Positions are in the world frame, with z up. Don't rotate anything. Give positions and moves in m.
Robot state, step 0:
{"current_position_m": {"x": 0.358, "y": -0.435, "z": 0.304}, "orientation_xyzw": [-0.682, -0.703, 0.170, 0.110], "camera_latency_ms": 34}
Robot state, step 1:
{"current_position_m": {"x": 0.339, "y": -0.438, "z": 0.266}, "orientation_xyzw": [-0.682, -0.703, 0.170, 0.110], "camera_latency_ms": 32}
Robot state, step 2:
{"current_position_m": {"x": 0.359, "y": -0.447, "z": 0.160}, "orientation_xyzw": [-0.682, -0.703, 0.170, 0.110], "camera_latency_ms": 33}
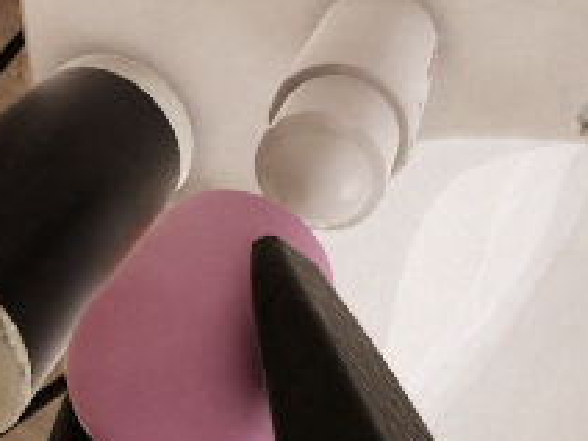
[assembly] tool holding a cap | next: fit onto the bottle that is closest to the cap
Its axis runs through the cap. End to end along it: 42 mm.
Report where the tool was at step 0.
{"x": 0.358, "y": -0.435, "z": 0.304}
